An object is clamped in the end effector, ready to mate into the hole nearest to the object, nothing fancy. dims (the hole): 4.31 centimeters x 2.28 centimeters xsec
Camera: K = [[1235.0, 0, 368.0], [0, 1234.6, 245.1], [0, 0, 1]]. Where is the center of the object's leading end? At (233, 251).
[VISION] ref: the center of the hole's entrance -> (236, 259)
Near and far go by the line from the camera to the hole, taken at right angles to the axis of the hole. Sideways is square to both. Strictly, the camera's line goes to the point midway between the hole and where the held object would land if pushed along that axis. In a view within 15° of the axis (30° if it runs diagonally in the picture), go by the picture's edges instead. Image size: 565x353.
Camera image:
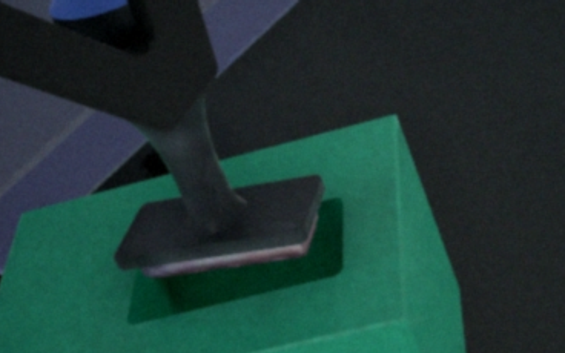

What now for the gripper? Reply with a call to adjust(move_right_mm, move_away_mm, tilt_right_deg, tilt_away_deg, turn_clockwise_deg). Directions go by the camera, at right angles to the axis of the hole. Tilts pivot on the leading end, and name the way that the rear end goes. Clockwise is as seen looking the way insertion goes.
adjust(-0.2, 0.0, -2, -6, -9)
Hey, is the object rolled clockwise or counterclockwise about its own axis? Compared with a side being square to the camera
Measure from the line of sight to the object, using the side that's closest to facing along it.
Clockwise
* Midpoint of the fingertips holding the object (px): (156, 88)
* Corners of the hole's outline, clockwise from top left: (140, 247), (343, 195), (343, 274), (125, 326)
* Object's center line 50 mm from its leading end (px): (127, 19)
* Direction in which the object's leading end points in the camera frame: [0.30, 0.79, 0.54]
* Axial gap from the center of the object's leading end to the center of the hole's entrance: 2.3 mm
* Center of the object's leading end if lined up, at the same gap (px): (232, 251)
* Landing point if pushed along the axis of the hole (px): (237, 259)
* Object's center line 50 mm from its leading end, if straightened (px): (121, 35)
